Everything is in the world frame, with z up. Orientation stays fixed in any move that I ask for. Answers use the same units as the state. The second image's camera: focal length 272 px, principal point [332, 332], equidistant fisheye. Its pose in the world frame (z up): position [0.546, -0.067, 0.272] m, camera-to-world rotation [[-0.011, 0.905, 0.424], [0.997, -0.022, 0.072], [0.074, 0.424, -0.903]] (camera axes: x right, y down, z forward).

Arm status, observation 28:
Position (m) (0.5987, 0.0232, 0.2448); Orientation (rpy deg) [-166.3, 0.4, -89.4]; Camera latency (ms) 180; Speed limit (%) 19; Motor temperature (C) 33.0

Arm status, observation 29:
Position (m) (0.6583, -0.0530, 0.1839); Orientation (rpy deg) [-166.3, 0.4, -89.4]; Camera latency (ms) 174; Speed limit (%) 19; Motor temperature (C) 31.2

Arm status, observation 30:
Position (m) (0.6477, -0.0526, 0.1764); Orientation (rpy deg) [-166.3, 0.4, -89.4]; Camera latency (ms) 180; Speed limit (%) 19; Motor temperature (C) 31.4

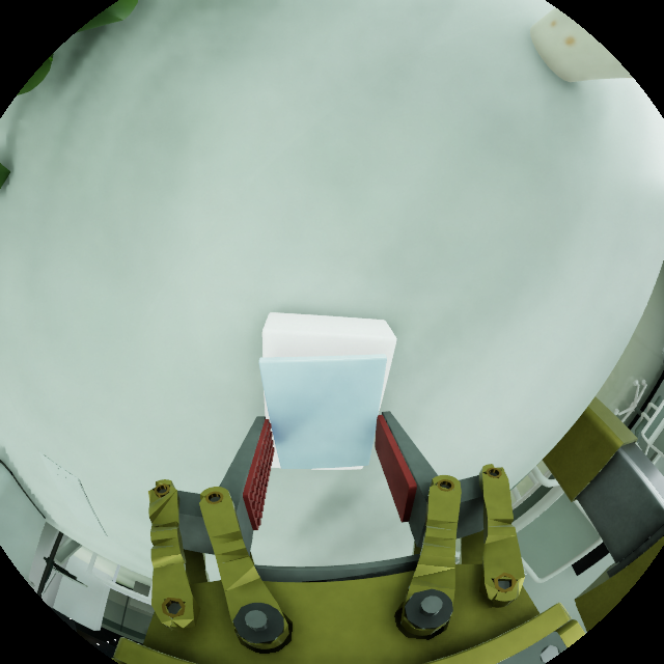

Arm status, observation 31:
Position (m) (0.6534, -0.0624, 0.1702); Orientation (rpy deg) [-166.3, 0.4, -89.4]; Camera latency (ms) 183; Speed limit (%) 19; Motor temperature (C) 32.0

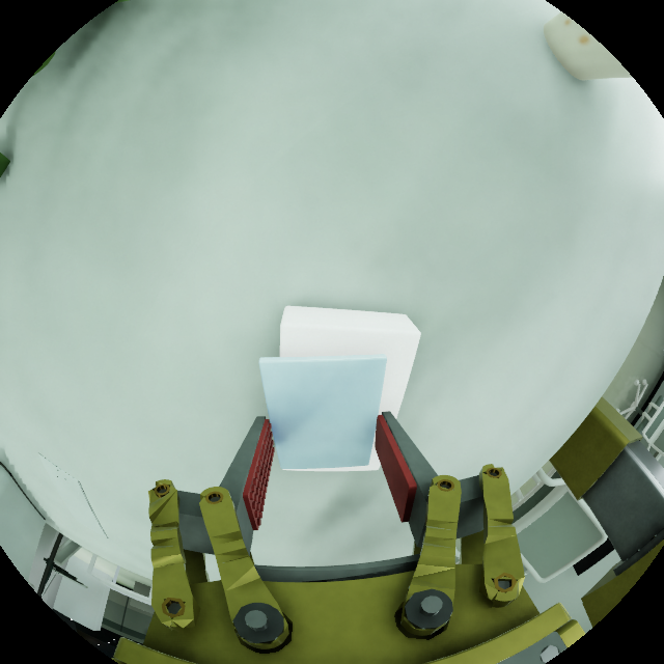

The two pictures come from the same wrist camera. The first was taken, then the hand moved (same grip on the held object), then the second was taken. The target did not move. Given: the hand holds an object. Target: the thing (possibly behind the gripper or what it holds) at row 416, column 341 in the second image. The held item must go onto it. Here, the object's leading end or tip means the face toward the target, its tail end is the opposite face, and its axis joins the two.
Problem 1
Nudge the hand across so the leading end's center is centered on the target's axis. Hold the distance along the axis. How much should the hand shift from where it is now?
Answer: (0.0005, 0.0094, 0.0000)
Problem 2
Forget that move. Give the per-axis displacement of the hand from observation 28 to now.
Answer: (0.0547, -0.0856, -0.0746)
